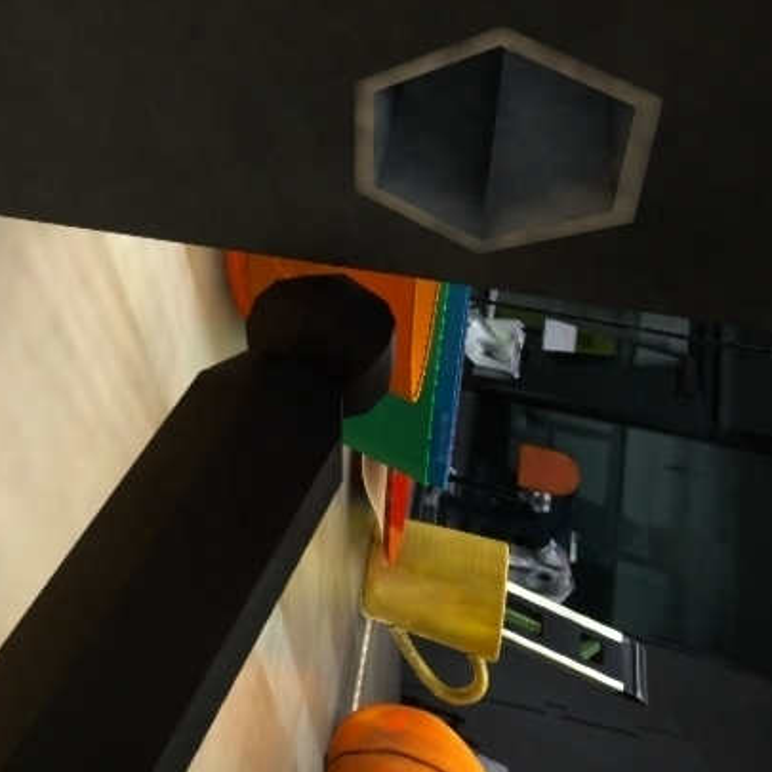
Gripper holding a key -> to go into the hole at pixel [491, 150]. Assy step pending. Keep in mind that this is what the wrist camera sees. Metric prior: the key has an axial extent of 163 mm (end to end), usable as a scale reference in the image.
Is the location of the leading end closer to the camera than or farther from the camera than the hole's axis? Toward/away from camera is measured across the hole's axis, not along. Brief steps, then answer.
Leading end at [345, 302], hole at [491, 150]
Gap along the axis ≈ 7.0 mm
Pushed straight in, it lands at [364, 238]
Its miss has a component of 110.1 px farther from the camera
Scale that way ≈ 11.8 px/mm
Offset = 110.1 / 11.8 = 9.3 mm
Answer: Farther
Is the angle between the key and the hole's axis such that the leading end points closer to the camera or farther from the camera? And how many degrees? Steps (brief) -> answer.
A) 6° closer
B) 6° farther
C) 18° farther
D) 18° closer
If it were straight, the key would be seen about 45° from end-on
It's seen about 51° from end-on
Its back end leans 51 - 45 = 6° farther from the camera, so its leading end points closer to the camera
Answer: A
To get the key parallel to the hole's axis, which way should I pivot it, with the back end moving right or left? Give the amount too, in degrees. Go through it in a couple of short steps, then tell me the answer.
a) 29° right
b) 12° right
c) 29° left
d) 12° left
Leading end at [345, 302]
20 mm back along its center line: [188, 549]
If it were straight, that would be at [267, 574]
The difference has a component of 87.2 px left
At about 20.17 px/mm, that's 87.2 / 20.17 = 4.3 mm
Its back end leans asin(4.3 / 20) = 12° that way, so its leading end points right
Answer: b
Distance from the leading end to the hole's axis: 11.4 mm
